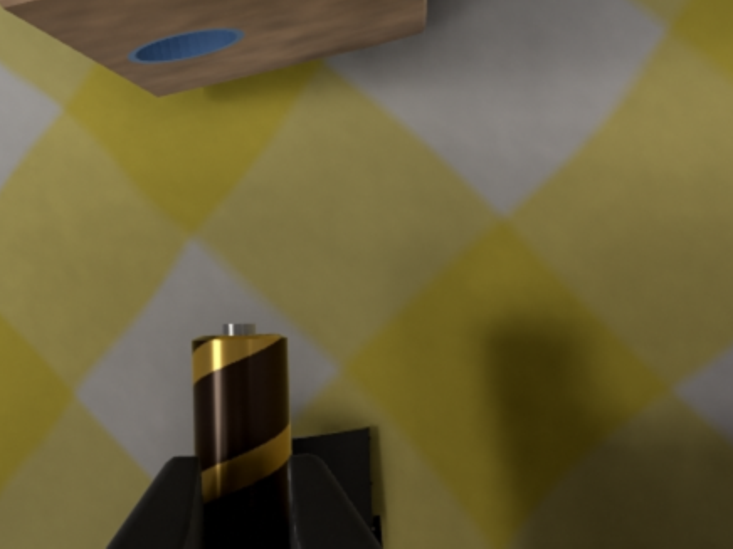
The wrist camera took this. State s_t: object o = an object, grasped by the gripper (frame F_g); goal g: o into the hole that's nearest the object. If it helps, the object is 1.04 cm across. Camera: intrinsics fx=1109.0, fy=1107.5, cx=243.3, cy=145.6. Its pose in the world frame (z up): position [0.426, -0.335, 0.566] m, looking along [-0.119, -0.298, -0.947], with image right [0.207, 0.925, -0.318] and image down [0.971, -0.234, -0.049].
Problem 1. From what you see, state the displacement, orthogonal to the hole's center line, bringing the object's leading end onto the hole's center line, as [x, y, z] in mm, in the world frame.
[0.0, -0.1, -1.9]
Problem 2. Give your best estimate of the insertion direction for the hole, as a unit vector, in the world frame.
[-1.00, 0.00, 0.00]
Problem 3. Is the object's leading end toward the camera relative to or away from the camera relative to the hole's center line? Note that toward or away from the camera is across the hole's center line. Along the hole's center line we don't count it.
toward
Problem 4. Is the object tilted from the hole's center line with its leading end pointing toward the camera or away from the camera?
away
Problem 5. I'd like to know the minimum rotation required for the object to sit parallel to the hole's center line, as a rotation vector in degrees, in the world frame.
[0, 5, 9]
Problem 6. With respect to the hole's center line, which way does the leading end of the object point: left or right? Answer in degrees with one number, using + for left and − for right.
-10
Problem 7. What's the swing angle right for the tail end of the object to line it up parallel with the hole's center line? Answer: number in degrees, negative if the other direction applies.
10
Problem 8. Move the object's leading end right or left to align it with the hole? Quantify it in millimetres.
0.6 mm right
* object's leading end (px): (239,323)
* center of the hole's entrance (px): (186,46)
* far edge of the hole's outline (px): (188,57)
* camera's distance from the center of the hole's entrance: 12.7 cm
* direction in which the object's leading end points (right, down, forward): [-0.03, -0.99, 0.16]
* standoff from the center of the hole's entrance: 31.6 mm
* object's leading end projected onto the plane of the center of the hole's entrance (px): (180,43)
